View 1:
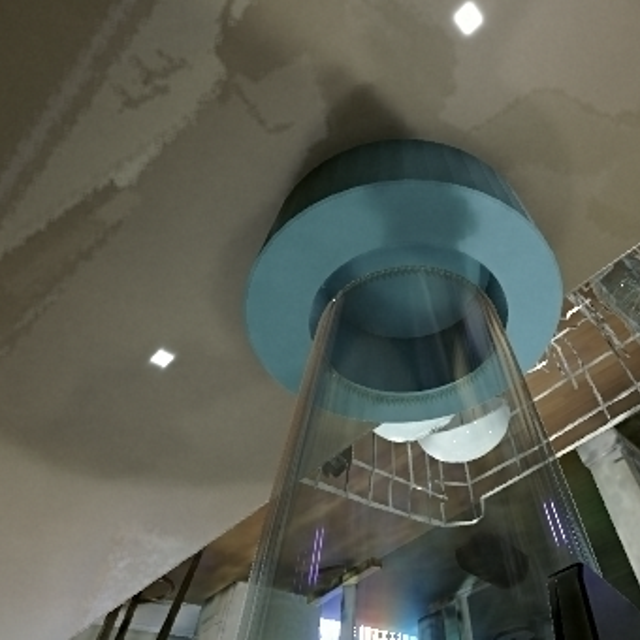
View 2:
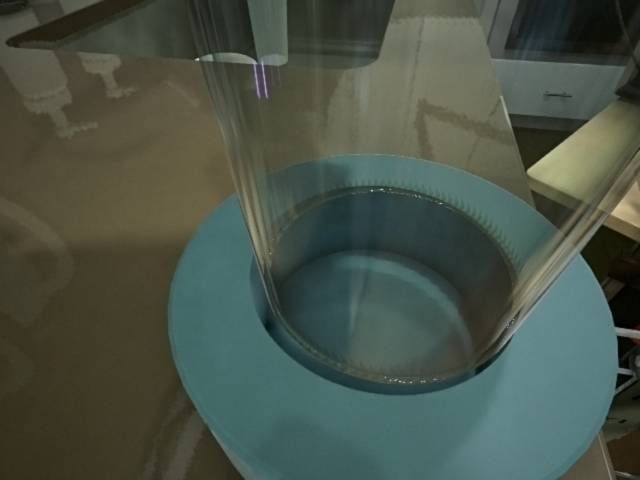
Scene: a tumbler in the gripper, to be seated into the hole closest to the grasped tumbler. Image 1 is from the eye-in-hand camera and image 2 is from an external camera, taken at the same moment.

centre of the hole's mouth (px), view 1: [411, 327]
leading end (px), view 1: [410, 338]
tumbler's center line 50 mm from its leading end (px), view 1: [419, 471]
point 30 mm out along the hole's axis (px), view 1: [416, 393]
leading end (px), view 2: [387, 264]
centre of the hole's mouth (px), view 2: [380, 264]
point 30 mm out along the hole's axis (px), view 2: [394, 174]
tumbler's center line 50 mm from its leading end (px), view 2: [419, 71]
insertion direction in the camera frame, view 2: [0.01, 0.71, 0.71]
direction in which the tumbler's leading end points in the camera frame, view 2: [0.02, 0.71, 0.71]
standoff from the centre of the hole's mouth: 2.9 mm
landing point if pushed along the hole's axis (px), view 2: [386, 272]
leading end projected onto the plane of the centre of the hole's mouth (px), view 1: [410, 333]

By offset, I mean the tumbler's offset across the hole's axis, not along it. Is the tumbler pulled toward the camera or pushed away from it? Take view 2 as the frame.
pulled

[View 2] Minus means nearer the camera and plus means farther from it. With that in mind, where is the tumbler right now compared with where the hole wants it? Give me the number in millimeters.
-2.4 mm

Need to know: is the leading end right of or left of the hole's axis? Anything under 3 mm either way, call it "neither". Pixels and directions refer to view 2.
neither

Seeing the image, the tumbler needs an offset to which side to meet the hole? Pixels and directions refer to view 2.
The left
